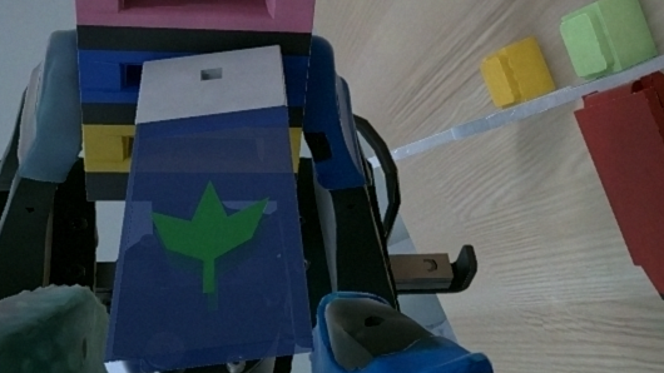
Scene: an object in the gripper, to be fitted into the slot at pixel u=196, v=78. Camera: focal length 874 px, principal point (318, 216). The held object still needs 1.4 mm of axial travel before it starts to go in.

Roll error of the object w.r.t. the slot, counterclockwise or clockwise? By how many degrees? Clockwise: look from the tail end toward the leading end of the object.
counterclockwise, 11 degrees
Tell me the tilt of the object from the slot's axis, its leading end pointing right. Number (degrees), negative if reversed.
+3
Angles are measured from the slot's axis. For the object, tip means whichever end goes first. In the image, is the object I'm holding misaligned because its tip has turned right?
Yes
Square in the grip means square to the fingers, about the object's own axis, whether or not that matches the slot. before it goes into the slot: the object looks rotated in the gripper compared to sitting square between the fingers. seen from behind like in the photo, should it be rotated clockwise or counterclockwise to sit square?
clockwise
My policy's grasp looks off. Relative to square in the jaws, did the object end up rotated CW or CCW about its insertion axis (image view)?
CCW
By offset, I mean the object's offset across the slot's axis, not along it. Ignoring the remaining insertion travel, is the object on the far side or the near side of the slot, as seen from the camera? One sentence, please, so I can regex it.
It is on the near side.
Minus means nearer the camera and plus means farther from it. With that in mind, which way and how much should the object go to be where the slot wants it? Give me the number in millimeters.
+4 mm
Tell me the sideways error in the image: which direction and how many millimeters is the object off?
Right, 4 mm
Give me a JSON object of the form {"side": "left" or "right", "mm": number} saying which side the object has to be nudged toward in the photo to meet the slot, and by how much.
{"side": "left", "mm": 4}
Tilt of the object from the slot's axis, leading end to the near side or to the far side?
near side
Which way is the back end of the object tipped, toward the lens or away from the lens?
Away from the lens
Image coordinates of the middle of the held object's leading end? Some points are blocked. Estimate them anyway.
(213, 60)
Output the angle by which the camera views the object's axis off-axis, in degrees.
28 degrees
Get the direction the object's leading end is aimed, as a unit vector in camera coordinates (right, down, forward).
[-0.09, -0.62, 0.78]
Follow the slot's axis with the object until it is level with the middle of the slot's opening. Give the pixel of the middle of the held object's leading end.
(212, 57)
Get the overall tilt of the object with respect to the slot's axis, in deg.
4 degrees
